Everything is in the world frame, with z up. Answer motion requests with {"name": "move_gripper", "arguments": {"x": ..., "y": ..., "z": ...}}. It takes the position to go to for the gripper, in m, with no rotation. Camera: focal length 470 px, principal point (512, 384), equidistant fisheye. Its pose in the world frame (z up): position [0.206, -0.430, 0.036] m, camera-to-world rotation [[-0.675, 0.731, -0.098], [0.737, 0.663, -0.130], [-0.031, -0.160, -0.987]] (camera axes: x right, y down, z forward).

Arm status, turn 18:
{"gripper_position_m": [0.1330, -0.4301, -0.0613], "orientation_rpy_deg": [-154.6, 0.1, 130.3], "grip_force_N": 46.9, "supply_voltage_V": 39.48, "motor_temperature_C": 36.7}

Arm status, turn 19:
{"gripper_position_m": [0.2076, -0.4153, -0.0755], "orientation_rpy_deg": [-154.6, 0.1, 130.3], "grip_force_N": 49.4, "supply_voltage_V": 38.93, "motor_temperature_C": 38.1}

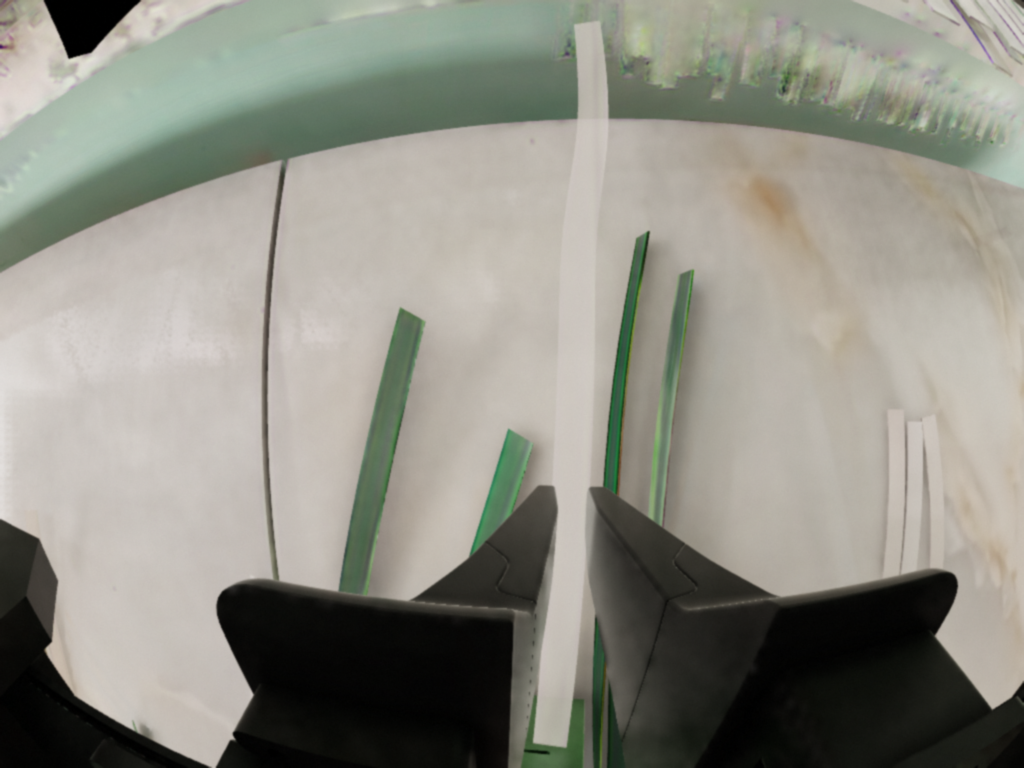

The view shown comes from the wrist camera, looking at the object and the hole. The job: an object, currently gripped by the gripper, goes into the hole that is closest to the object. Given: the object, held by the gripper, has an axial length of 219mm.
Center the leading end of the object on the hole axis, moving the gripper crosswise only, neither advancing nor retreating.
{"name": "move_gripper", "arguments": {"x": 0.2108, "y": -0.4193, "z": -0.0734}}
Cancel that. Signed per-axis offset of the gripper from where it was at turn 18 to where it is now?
[0.0746, 0.0148, -0.0142]
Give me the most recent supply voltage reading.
38.93 V
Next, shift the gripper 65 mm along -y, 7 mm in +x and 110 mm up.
{"name": "move_gripper", "arguments": {"x": 0.2146, "y": -0.4803, "z": 0.0345}}
